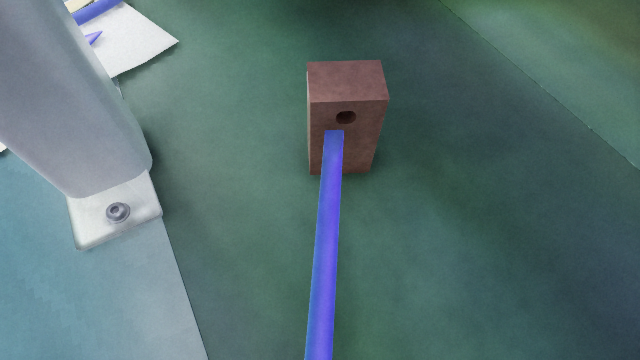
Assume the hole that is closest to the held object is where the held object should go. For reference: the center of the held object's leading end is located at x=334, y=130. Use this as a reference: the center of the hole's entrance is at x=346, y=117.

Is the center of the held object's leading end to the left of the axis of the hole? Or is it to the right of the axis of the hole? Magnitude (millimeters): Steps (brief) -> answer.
Leading end at x=334, y=130, hole at x=346, y=117
Gap along the axis ≈ 7.0 mm
Pushed straight in, it lands at x=332, y=118
Its miss has a component of 13.0 px left
Scale that way ≈ 2.24 px/mm
Offset = 13.0 / 2.24 = 5.8 mm
Final answer: Left, 5.8 mm
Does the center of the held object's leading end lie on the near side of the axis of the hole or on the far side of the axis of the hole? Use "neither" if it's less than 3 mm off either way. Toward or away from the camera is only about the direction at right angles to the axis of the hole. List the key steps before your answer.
Leading end at x=334, y=130, hole at x=346, y=117
Gap along the axis ≈ 7.0 mm
Pushed straight in, it lands at x=332, y=118
Its miss has a component of 1.5 px to the near side
Scale that way ≈ 1.48 px/mm
Offset = 1.5 / 1.48 = 1.0 mm
Final answer: neither
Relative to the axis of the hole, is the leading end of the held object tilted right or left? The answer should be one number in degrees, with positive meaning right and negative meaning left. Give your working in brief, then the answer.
Leading end at x=334, y=130
50 mm back along its center line: x=326, y=237
If it were straight, that would be at x=347, y=238
The difference has a component of 20.3 px left
At about 2.76 px/mm, that's 20.3 / 2.76 = 7.4 mm
Its back end leans asin(7.4 / 50) = 9° that way, so its leading end points right
Final answer: 9
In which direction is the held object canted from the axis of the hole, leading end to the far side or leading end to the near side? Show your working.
If it were straight, the held object would be seen about 51° from end-on
It's seen about 50° from end-on
Its back end leans 51 - 50 = 1° to the near side, so its leading end points to the far side
Final answer: Far side
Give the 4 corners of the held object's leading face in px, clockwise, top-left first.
x=324, y=129, x=343, y=129, x=344, y=131, x=325, y=131
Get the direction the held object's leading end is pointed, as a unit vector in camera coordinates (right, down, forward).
[0.08, -0.85, 0.52]
